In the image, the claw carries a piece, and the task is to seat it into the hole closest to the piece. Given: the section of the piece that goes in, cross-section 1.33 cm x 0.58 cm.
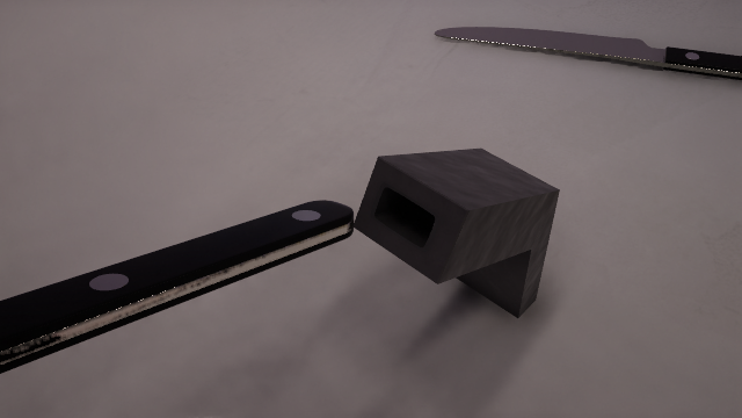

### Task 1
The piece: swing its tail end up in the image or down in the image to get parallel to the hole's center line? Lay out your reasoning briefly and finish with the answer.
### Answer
Leading end at (345, 213)
50 mm back along its center line: (155, 281)
If it were straight, that would be at (165, 246)
The difference has a component of 32.5 px down in the image
At about 5.6 px/mm, that's 32.5 / 5.6 = 5.8 mm
Its tail end leans asin(5.8 / 50) = 7° that way, so its leading end points up in the image
=> Up
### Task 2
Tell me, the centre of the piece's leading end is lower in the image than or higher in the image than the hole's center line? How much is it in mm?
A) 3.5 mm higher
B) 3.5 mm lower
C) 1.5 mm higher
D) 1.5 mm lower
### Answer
A
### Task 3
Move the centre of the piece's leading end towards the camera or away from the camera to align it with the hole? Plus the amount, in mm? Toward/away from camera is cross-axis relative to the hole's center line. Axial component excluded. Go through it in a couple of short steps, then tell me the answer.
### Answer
Leading end at (345, 213), hole at (403, 217)
Gap along the axis ≈ 16.1 mm
Pushed straight in, it lands at (385, 206)
Its miss has a component of 16.2 px away from the camera
Scale that way ≈ 3.24 px/mm
Offset = 16.2 / 3.24 = 5.0 mm
=> 5.0 mm towards
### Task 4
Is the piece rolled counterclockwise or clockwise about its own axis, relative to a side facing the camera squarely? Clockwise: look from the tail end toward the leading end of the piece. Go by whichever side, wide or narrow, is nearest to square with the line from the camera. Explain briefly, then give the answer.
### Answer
Across its leading end, its midline runs from (344, 224) to (345, 202)
Square to the camera, that would run from (349, 224) to (341, 202)
So it's rolled about 30° clockwise
=> Clockwise
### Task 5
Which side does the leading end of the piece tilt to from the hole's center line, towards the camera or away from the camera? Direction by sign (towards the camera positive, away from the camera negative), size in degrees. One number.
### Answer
+7
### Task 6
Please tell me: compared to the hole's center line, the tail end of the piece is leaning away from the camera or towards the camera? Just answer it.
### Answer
Away
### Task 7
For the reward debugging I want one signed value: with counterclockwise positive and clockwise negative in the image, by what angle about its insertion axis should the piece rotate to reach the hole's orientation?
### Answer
-13°
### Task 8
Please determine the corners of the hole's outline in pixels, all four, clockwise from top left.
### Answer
(384, 184), (437, 216), (423, 250), (372, 217)
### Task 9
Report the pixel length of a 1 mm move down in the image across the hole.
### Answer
4.0
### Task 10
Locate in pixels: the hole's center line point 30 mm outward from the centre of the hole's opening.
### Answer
(324, 233)
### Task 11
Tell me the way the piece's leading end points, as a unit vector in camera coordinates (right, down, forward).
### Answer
[0.67, -0.24, 0.71]
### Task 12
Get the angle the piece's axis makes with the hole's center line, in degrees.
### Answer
10
